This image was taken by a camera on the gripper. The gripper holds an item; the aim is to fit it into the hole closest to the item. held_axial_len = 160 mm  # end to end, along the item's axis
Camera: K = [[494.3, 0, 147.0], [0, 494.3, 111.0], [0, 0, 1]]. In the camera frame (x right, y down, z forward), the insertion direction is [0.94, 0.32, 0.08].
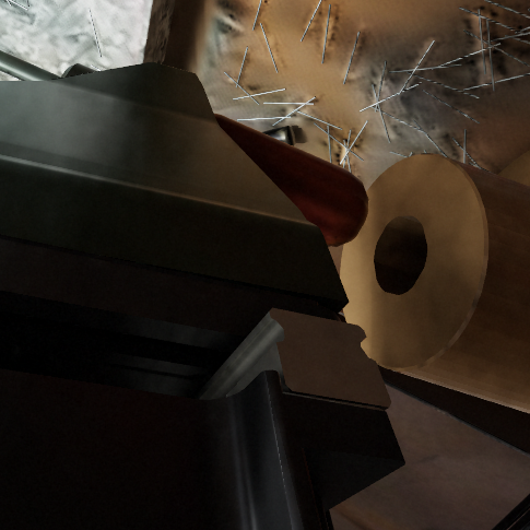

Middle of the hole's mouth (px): (398, 254)
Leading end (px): (358, 219)
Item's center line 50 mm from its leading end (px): (177, 139)
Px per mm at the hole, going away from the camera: 2.4
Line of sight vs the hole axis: 56°
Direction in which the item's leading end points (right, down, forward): [0.91, 0.40, -0.08]
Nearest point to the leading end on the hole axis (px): (339, 234)
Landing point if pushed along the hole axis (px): (421, 240)
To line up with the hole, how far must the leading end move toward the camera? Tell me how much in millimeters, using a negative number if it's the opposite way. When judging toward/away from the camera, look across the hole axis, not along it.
-7.2
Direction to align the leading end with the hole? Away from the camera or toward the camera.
Away
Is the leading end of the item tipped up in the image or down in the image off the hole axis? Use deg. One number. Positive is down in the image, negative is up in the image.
6
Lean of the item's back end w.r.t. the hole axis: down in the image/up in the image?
Up
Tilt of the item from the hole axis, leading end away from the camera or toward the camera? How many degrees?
Toward, 8°
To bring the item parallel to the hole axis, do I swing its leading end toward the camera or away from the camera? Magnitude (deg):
Away, 8°
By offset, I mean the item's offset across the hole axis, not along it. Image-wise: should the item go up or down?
Down
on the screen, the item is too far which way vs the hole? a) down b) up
b
